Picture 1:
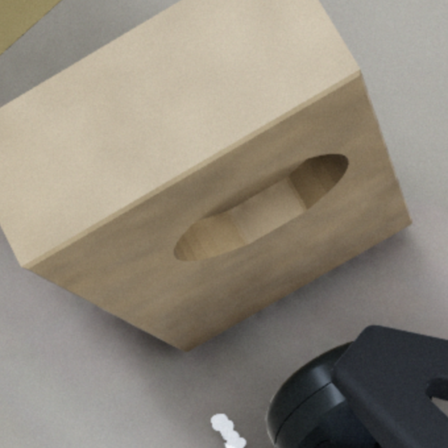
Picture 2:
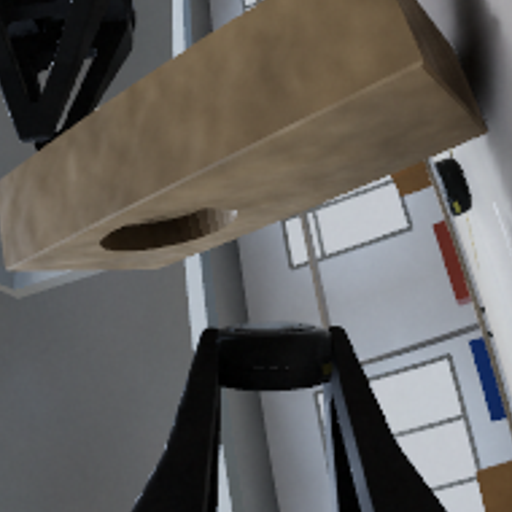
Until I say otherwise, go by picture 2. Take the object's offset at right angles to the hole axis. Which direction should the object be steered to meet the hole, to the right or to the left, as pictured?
It should be steered to the left.

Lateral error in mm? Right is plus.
18 mm

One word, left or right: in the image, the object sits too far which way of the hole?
right

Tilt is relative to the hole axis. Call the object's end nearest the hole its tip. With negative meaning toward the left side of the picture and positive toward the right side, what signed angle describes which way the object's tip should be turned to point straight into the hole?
-14°

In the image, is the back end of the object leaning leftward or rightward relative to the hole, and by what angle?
Leftward, 14°

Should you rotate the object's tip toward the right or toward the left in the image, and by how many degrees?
Toward the left, 14°

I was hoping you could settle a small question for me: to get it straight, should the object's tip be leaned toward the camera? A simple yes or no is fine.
No

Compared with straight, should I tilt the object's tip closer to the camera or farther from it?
Farther from the camera.

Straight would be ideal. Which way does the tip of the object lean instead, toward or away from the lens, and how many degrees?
Toward the lens, 8°

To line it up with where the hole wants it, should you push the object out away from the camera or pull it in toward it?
Push out

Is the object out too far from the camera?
No

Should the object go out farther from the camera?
Yes
